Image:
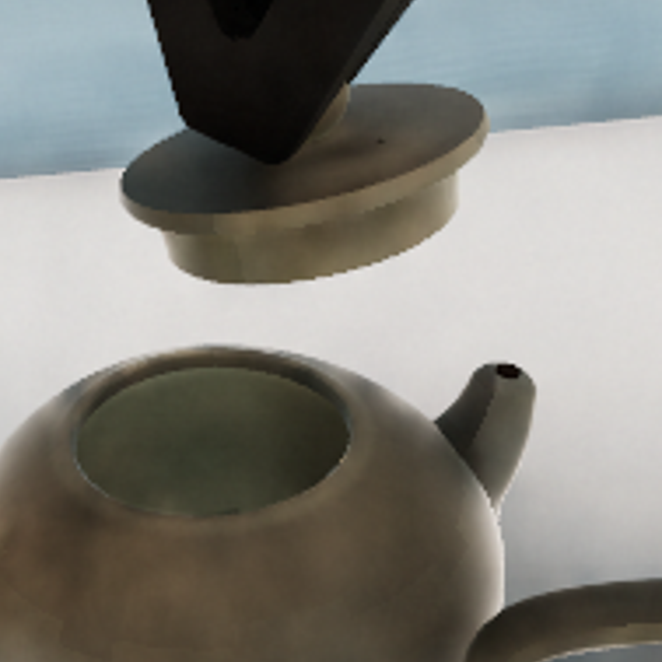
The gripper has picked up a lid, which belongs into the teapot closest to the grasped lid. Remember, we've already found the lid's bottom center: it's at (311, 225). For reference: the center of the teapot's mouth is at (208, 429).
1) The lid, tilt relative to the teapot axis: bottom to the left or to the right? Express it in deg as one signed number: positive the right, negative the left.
7.5
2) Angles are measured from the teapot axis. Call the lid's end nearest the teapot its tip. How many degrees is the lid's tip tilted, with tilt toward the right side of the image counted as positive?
7.5°
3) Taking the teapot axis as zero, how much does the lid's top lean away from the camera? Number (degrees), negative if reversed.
6.6
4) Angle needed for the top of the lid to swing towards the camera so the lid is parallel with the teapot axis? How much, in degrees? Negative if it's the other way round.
6.6
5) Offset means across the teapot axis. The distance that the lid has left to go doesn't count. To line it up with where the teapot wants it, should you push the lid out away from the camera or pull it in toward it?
Push out
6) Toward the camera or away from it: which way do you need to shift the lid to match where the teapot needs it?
Away
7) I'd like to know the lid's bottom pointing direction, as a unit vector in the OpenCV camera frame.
[0.23, 0.85, 0.46]
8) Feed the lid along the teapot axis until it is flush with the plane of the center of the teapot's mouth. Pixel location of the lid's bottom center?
(317, 448)
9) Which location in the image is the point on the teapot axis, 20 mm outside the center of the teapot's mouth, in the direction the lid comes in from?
(198, 305)
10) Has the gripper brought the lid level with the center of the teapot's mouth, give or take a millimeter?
no
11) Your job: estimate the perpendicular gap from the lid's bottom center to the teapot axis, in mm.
16 mm
